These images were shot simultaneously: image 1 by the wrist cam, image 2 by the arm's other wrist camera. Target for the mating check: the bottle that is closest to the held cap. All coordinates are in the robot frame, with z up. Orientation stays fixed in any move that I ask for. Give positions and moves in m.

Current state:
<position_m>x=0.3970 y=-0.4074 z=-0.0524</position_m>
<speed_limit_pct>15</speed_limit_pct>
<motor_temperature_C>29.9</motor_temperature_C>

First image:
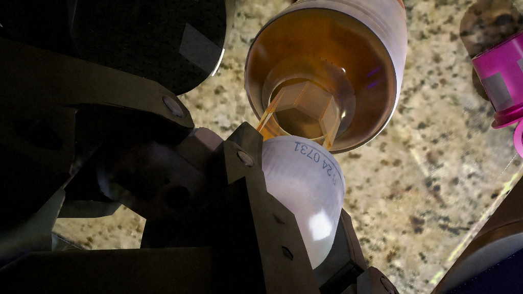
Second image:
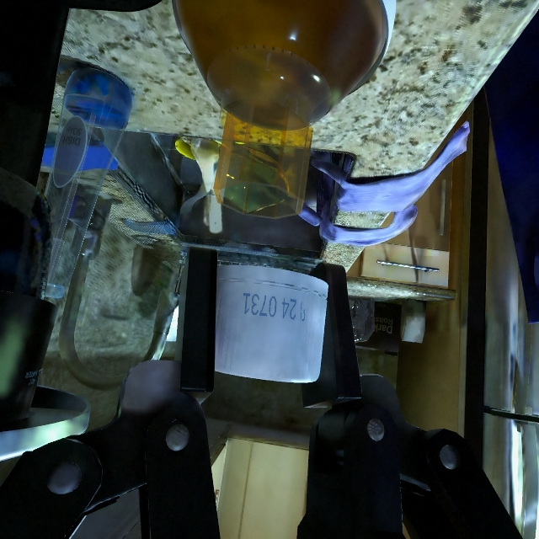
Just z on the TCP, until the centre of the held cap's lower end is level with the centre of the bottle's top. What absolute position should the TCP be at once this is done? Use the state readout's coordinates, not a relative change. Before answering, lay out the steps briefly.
Now at x=0.3970 y=-0.4074 z=-0.0524
Move by x=0.0000 y=0.0000 z=-0.0204
x: 0.3970 + 0.0000 = 0.3970
y: -0.4074 + 0.0000 = -0.4074
z: -0.0524 - 0.0204 = -0.0728
So: x=0.3970 y=-0.4074 z=-0.0728
